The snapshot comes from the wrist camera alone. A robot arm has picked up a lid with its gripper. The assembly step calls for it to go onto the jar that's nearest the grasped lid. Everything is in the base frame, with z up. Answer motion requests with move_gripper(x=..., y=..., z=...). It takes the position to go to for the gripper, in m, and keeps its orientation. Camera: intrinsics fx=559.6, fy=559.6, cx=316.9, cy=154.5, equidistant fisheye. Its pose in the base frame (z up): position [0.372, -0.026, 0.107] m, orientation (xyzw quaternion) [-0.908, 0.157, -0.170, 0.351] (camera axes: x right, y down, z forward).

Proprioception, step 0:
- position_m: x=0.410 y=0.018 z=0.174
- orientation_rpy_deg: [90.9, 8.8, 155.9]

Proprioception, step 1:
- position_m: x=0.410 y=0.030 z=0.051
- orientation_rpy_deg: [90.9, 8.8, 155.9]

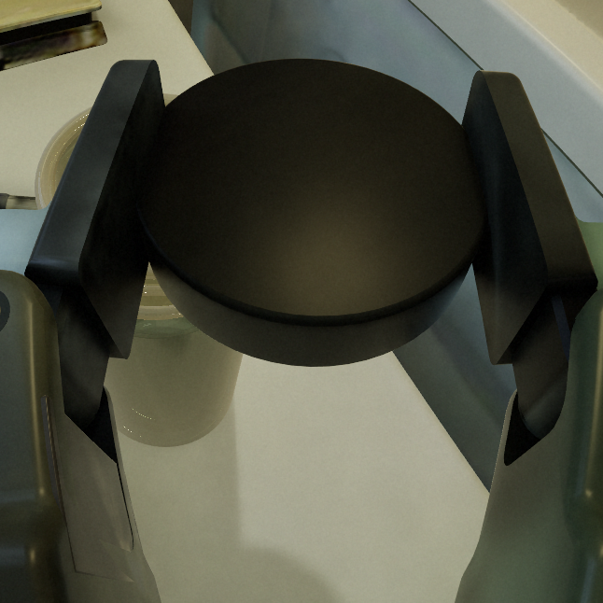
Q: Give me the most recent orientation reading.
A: [90.9, 8.8, 155.9]

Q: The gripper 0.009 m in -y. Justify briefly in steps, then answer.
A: Now at x=0.410 y=0.030 z=0.051
Move by x=0.000 y=-0.009 z=0.000
x: 0.410 + 0.000 = 0.410
y: 0.030 - 0.009 = 0.021
z: 0.051 + 0.000 = 0.051
So: move_gripper(x=0.410, y=0.021, z=0.051)

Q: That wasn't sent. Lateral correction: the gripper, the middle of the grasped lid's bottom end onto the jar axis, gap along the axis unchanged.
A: move_gripper(x=0.390, y=0.052, z=0.051)

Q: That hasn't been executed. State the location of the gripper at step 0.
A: x=0.410 y=0.018 z=0.174
